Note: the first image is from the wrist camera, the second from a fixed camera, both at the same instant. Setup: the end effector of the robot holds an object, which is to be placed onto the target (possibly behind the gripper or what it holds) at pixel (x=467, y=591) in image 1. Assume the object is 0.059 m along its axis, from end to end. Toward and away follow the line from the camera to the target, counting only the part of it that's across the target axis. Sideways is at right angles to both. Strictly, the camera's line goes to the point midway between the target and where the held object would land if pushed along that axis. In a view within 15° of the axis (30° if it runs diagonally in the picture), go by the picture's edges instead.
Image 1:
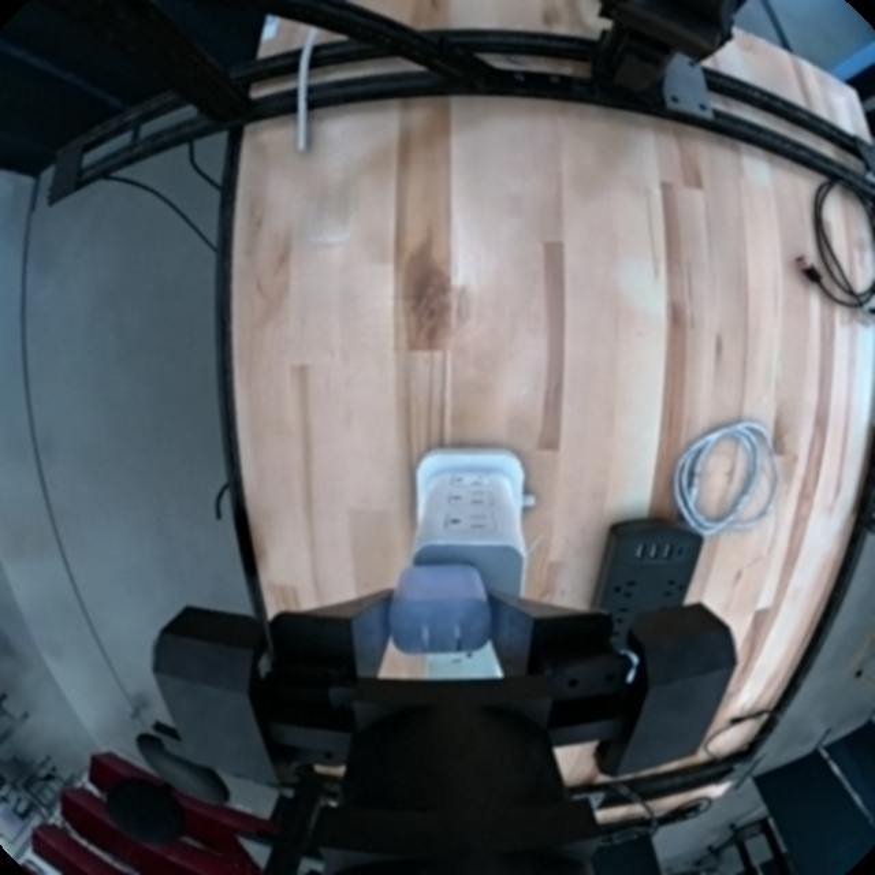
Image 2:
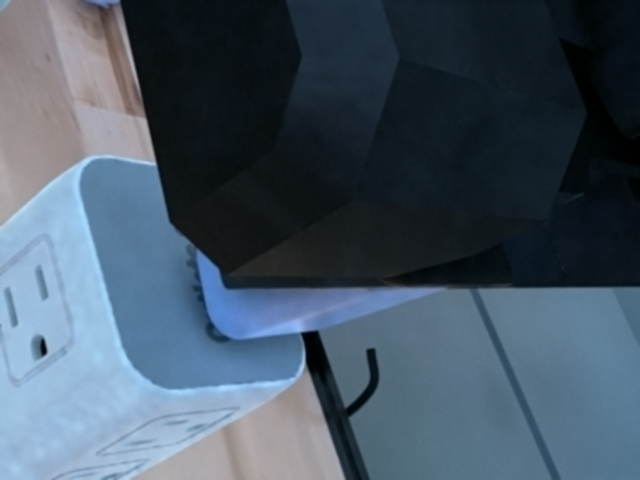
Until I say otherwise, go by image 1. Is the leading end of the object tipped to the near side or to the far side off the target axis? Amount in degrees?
far side, 11.3°
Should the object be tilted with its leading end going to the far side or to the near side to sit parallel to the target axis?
near side
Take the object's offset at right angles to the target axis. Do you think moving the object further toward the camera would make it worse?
Yes
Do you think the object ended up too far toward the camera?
Yes
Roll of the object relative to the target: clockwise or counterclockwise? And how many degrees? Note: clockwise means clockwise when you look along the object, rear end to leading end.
counterclockwise, 2.2°
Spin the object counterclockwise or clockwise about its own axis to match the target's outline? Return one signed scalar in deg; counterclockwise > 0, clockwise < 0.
-2.2
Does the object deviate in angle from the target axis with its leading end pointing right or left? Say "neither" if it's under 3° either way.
left
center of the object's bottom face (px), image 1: (438, 589)
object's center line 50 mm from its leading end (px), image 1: (441, 635)
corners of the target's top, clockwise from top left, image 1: (409, 540), (528, 542), (519, 633), (413, 631)
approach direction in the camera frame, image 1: [0.08, -0.22, 0.97]
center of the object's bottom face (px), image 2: (268, 280)
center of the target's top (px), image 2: (198, 271)
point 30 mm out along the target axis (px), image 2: (286, 209)
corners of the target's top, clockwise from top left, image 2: (61, 144), (248, 177), (320, 382), (130, 400)
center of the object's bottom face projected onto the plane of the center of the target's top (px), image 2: (249, 293)
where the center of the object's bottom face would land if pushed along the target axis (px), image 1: (439, 582)
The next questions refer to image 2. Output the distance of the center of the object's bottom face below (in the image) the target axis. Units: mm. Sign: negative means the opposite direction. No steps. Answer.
11.2
